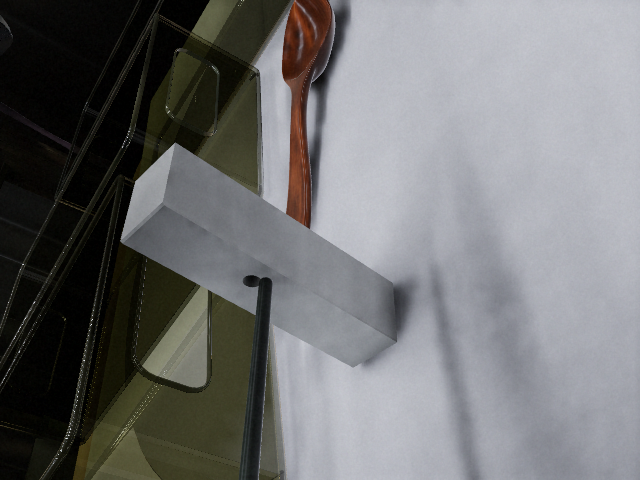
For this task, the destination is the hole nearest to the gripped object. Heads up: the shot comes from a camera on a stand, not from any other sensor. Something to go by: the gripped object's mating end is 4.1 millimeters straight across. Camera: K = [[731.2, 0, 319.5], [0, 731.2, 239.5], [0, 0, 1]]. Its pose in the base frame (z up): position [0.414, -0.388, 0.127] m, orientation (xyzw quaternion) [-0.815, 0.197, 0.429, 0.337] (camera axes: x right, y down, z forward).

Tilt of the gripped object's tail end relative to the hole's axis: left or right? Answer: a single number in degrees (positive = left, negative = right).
1
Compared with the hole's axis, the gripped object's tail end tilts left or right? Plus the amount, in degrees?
1 degree left
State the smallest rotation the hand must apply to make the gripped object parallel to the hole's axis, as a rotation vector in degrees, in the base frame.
[1, 0, 1]
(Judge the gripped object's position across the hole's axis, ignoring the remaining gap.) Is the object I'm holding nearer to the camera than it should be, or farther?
It's nearer than it should be.
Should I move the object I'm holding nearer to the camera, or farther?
I should move it farther.
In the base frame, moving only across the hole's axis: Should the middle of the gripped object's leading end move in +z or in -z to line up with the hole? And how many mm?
2.2 mm +z
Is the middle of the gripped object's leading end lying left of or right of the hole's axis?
Right
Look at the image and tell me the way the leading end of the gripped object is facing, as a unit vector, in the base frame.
[0.07, 1.00, -0.02]
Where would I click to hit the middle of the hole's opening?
x=251, y=281
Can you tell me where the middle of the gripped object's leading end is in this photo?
x=266, y=279
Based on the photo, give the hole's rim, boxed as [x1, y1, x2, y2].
[242, 275, 261, 287]
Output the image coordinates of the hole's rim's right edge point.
x=261, y=282
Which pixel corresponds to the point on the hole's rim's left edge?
x=242, y=280
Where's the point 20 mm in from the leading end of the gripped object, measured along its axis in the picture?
x=261, y=338
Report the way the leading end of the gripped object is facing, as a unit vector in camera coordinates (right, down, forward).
[0.02, -0.73, 0.68]
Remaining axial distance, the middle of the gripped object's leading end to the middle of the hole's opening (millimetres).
1.5 mm
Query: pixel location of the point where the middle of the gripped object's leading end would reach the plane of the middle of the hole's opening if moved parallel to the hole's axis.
x=266, y=275
